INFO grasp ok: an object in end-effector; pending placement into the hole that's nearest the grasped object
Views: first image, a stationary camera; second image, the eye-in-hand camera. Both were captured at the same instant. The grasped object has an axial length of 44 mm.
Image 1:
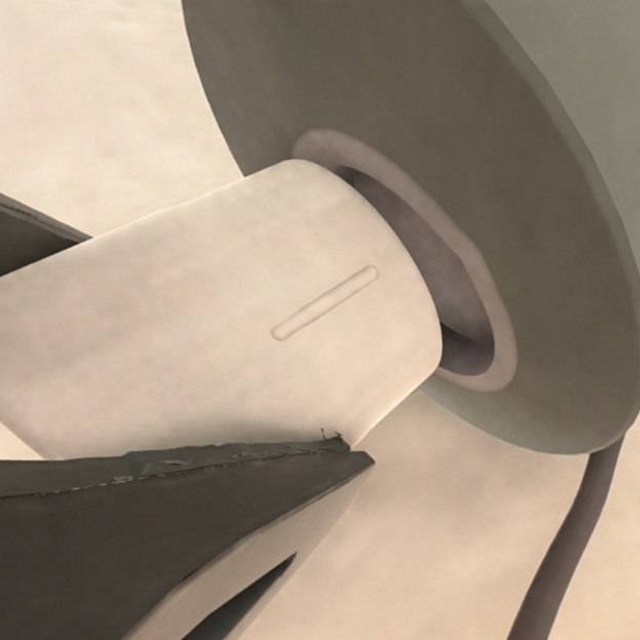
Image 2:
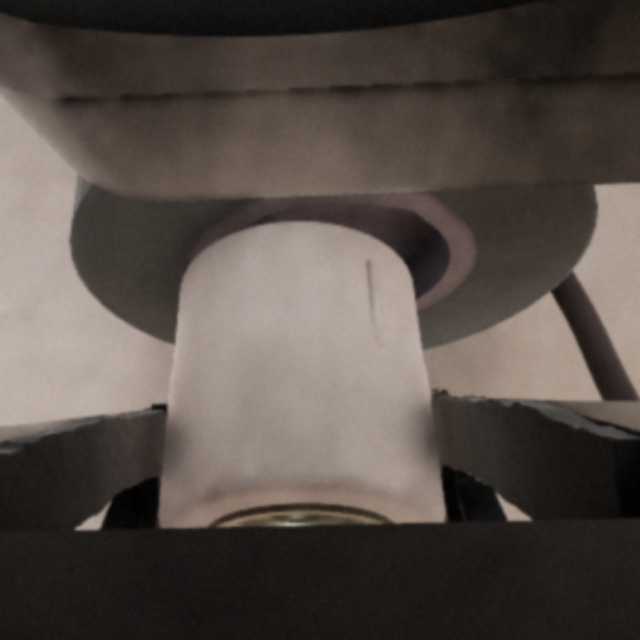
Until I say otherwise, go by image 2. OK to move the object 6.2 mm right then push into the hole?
Not yet. Tilt the object's rear end 7° to the far side, pivoting on its leading end. Then make that move, and slide it straight in.
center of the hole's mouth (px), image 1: (401, 289)
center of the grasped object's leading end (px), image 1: (360, 284)
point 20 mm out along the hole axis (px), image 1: (317, 362)
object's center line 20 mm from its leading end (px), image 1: (264, 348)
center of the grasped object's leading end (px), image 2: (296, 293)
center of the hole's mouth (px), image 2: (329, 271)
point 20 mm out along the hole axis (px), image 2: (336, 373)
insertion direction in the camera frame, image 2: [-0.03, -0.89, 0.45]
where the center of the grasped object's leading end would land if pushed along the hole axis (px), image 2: (295, 273)
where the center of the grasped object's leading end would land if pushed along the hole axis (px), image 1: (376, 270)

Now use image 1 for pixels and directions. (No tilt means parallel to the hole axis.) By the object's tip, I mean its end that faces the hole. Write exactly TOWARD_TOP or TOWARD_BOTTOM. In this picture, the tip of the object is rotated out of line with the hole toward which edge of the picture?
TOWARD_BOTTOM

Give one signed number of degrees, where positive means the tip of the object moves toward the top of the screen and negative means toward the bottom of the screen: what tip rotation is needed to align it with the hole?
5
